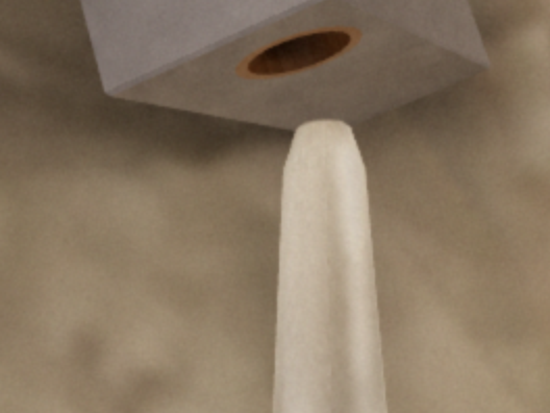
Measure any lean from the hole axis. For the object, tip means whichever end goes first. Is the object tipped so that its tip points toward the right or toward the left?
Its tip points toward the right.
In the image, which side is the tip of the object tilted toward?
Right
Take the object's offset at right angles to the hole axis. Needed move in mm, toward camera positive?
4 mm
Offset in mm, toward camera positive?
-4 mm
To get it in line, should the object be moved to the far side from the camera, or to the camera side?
To the camera side, 4 mm.
